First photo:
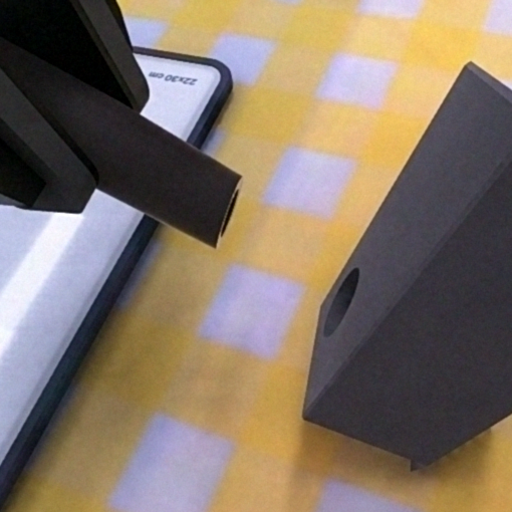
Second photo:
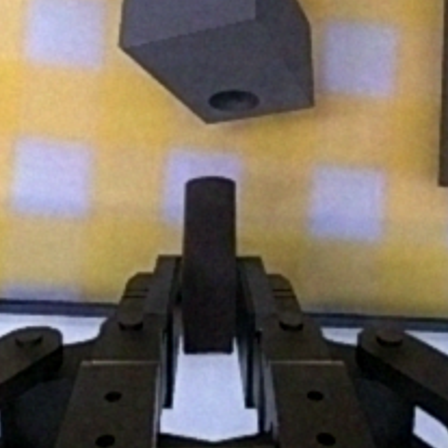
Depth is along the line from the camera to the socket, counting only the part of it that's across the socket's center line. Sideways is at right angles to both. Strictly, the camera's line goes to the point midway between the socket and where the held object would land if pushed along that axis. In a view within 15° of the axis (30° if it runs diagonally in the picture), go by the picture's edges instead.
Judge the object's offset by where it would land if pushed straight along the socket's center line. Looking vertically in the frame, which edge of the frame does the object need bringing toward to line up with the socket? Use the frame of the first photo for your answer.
The bottom edge
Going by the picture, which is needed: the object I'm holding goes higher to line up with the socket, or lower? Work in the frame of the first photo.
lower
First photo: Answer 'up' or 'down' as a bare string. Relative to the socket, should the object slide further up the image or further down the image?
down
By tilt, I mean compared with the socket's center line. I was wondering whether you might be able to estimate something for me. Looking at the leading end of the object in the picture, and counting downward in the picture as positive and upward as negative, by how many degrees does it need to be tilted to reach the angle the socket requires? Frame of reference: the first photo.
-2°
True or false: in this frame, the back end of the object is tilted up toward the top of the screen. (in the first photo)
True
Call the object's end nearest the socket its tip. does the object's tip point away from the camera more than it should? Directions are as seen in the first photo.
yes
